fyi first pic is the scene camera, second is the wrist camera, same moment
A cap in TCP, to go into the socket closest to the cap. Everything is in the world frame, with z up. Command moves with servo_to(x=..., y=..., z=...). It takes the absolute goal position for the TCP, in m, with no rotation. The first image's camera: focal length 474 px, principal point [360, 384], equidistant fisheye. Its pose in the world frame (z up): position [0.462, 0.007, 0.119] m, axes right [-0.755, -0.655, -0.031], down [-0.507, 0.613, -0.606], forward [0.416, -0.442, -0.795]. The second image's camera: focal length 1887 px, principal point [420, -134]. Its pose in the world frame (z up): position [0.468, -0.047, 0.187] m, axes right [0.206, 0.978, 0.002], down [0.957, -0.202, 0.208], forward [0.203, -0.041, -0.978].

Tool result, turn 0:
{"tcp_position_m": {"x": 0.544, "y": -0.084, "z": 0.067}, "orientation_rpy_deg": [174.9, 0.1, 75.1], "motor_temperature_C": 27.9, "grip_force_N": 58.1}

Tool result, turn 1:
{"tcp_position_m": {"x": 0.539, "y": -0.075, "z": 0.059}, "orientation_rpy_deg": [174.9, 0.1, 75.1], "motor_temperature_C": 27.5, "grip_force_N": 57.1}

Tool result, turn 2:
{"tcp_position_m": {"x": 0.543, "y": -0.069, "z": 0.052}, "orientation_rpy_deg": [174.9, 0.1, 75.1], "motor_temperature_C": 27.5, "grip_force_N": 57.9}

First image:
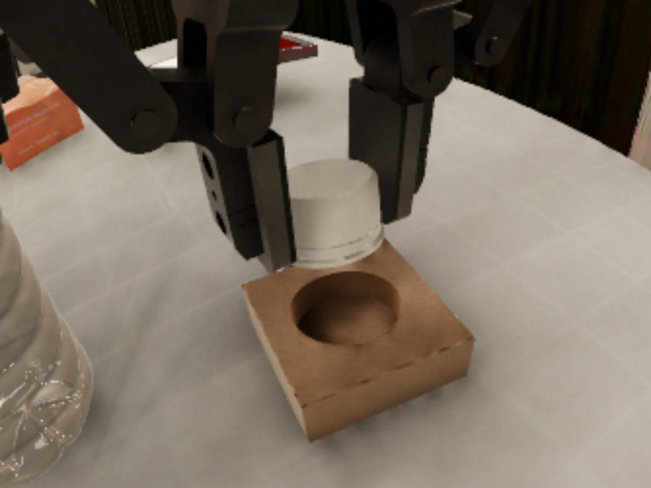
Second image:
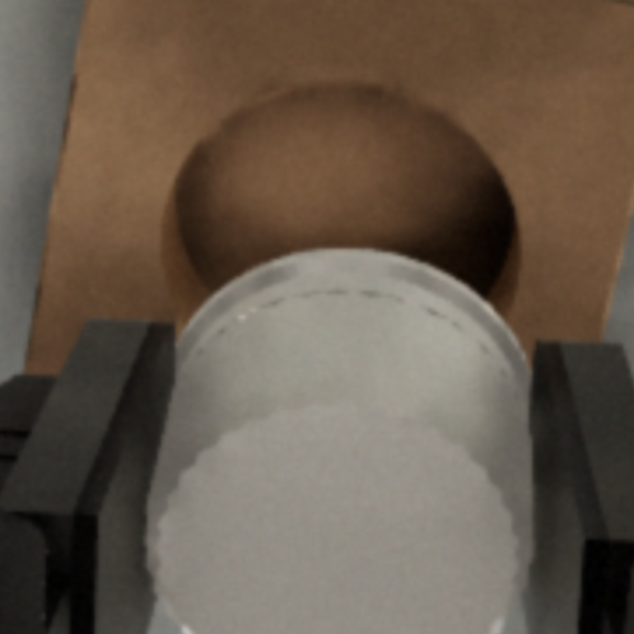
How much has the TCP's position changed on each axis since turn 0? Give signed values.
{"x": -0.001, "y": 0.015, "z": -0.015}
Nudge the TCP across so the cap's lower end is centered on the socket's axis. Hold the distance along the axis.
servo_to(x=0.539, y=-0.070, z=0.052)
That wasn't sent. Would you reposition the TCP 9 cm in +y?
servo_to(x=0.543, y=0.021, z=0.052)
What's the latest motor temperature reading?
27.5 C
